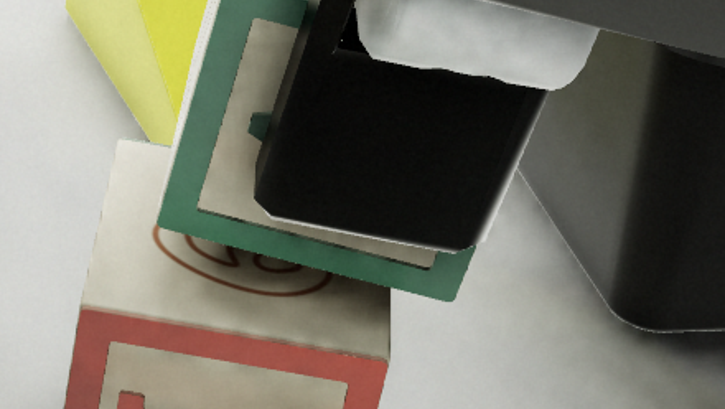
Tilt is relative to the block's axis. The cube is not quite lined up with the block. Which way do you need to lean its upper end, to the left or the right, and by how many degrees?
To the left, 4.9°
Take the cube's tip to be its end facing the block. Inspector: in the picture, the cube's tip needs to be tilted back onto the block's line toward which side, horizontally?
Right
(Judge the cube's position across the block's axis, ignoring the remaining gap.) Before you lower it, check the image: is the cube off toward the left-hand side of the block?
No
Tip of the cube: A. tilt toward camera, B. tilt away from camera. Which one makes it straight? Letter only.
A
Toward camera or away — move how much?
6.3 mm toward the camera.
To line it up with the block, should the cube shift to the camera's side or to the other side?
the camera's side
